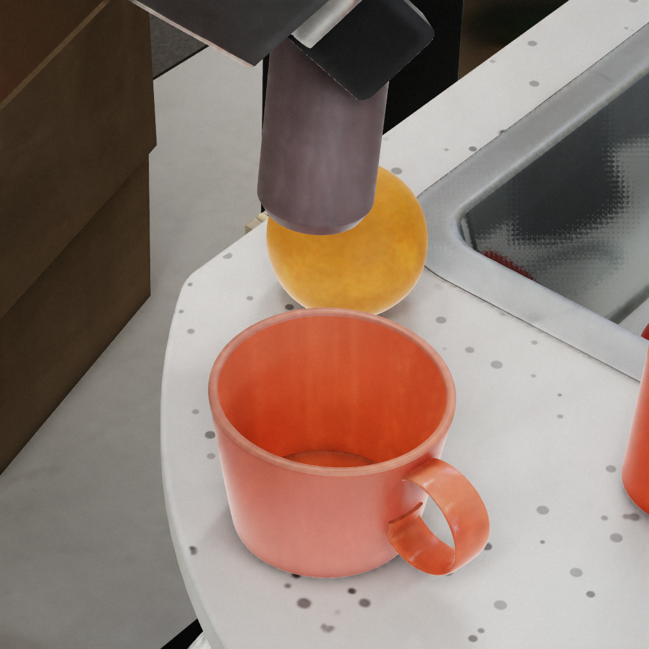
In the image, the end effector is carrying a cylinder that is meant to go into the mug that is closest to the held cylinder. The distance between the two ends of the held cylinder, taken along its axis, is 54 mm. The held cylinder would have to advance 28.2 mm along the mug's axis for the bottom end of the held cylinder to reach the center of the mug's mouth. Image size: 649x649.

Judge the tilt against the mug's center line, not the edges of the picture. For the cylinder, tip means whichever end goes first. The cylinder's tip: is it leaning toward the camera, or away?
toward

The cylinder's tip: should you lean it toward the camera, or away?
away

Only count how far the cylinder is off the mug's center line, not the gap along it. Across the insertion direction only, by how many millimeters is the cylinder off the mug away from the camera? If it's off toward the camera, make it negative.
+31.1 mm

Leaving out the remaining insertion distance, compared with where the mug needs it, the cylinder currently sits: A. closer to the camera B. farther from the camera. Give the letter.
B

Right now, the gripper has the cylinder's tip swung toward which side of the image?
Left

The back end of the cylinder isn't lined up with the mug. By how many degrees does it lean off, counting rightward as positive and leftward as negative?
+3°
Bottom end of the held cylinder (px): (314, 209)
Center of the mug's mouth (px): (333, 388)
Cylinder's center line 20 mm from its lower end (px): (322, 135)
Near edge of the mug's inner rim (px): (330, 468)
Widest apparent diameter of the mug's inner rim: 229 px
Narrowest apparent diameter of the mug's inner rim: 153 px
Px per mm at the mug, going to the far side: 2.9
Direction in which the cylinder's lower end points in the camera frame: [-0.10, 0.82, 0.56]
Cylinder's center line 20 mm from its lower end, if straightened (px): (316, 140)
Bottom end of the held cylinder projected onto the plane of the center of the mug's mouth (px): (310, 301)
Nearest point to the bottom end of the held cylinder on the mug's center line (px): (337, 295)
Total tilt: 7 degrees
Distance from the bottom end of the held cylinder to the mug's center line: 31.7 mm
